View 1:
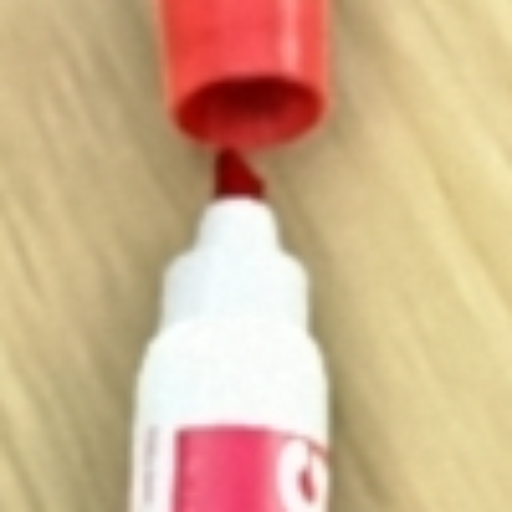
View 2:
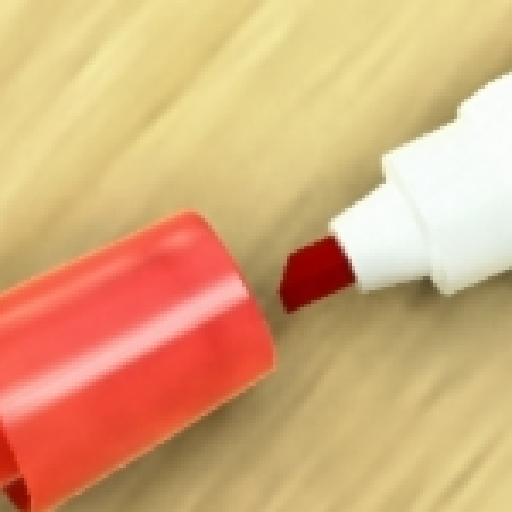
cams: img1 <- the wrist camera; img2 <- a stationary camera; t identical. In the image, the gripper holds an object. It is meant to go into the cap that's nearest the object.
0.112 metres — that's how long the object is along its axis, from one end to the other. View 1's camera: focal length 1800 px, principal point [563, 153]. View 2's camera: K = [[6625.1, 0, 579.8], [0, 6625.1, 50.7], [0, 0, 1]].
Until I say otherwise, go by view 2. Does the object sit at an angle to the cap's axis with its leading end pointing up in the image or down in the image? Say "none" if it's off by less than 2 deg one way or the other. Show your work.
Leading end at [277, 295]
10 mm back along its center line: [386, 245]
If it were straight, that would be at [381, 238]
The difference has a component of 8.5 px down in the image
At about 12.08 px/mm, that's 8.5 / 12.08 = 0.7 mm
Its tail end leans asin(0.7 / 10) = 4° that way, so its leading end points up in the image
Answer: Up

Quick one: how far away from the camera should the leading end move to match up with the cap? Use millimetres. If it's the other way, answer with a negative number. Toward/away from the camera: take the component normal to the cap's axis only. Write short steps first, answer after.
View 2: leading end at [277, 295], cap at [231, 289]
View 1: leading end at [232, 155], cap at [249, 112]
Let g be the gap along the axis, d the offset away from view 2's camera, and s the offset downward in view 2
s ≈ 2.3 mm
In view 2 it looks 3.0 mm out along the axis: 0.99 g - 0.16 d = 3.0
In view 1 it looks 4.0 mm out along the axis: 0.86 g + 0.5 d + 0.12 s = 4.0
Solving: g = 3.3 mm, d = 1.7 mm
Answer: -1.7

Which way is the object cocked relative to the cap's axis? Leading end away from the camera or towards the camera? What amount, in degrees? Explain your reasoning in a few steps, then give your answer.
Leading end at [277, 295]
10 mm back along its center line: [386, 245]
If it were straight, that would be at [381, 238]
The difference has a component of 1.2 px towards the camera
At about 2.27 px/mm, that's 1.2 / 2.27 = 0.5 mm
Its tail end leans asin(0.5 / 10) = 3° that way, so its leading end points away from the camera
Answer: 3 deg away
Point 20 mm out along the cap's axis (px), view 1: [262, 302]
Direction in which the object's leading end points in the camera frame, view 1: [-0.07, -0.85, 0.52]
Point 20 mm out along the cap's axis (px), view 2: [441, 174]
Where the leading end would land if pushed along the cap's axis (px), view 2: [241, 314]
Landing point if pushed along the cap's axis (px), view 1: [230, 125]

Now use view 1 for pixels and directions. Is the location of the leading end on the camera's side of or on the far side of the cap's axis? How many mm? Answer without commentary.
2.2 mm to the far side

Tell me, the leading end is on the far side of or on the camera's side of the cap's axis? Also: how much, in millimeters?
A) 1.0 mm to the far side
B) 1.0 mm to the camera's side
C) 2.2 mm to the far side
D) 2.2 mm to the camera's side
C

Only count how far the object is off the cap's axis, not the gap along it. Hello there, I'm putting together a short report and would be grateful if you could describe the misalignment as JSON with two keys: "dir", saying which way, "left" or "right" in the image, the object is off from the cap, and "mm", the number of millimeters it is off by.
{"dir": "left", "mm": 1.8}

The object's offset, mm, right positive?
-1.8 mm
